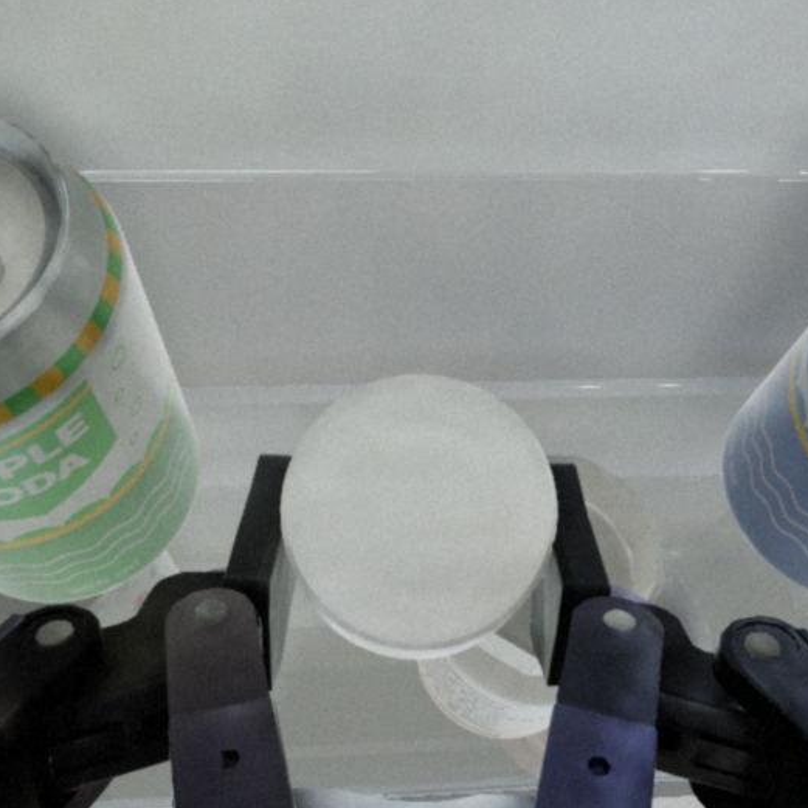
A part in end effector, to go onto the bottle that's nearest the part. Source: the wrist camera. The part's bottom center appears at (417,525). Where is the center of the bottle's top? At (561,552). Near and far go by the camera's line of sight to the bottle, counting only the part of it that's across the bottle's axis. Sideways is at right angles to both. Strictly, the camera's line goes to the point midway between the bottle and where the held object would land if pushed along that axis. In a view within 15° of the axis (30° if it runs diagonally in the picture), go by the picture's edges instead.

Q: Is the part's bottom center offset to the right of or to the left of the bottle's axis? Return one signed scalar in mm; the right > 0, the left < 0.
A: -25.1
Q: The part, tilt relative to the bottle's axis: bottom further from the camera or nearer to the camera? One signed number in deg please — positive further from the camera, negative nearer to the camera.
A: +8
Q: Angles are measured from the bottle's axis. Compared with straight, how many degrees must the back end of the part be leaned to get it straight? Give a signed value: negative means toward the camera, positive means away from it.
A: +8°
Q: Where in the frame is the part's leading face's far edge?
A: (466,414)
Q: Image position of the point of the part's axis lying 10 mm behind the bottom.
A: (418,514)
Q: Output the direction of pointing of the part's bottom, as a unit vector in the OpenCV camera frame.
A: [-0.05, 0.39, 0.92]
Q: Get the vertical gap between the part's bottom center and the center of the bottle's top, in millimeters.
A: 5.2 mm
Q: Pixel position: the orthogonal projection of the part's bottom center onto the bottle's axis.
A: (566,543)
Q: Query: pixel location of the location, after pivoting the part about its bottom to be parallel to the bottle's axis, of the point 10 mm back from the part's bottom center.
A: (420,506)
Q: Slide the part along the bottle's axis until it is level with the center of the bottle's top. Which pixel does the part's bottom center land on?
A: (415,534)
